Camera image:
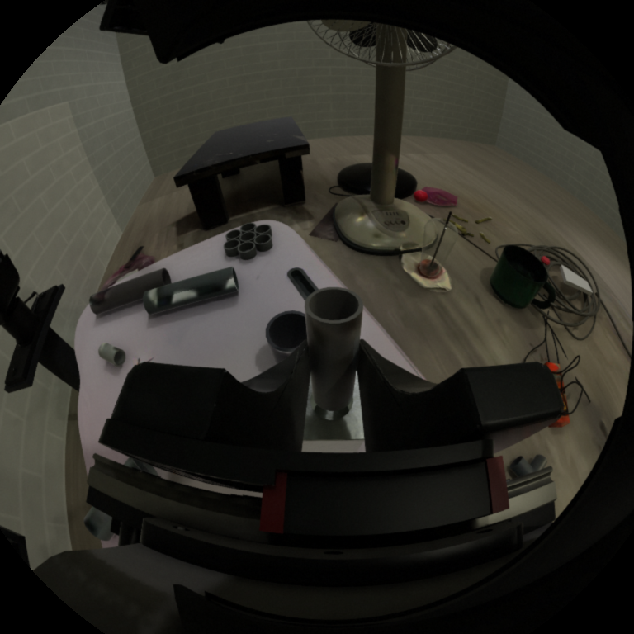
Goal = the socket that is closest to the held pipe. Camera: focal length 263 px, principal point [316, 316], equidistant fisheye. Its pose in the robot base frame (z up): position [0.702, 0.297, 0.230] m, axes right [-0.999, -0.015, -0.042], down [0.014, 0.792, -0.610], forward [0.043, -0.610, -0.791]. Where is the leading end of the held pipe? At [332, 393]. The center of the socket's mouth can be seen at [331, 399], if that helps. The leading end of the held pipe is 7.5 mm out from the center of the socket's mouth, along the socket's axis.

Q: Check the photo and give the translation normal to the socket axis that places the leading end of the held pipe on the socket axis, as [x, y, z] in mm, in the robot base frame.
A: [0.6, 1.5, 0.0]
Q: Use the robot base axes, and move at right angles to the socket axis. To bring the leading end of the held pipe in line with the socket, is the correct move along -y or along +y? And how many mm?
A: 1.5 mm +y
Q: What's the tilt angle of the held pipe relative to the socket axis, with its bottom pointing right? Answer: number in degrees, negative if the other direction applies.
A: 0
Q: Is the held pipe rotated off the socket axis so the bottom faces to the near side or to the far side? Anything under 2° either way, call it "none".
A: near side
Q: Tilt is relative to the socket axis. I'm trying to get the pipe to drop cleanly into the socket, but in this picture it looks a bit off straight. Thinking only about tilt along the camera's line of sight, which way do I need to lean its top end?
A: Toward the camera
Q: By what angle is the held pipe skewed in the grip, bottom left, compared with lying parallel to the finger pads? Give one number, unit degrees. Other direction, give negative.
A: 0
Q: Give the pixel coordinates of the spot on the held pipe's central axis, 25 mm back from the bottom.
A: [333, 371]
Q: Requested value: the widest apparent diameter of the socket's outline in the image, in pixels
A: 43
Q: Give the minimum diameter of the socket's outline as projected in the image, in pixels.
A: 39
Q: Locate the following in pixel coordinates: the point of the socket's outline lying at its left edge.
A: [310, 398]
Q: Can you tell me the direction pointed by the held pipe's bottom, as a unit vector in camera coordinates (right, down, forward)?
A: [0.04, 0.75, 0.66]
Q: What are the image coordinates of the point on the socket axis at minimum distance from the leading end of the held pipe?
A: [331, 395]
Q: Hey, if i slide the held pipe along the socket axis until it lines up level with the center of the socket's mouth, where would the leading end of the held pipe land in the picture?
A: [332, 397]
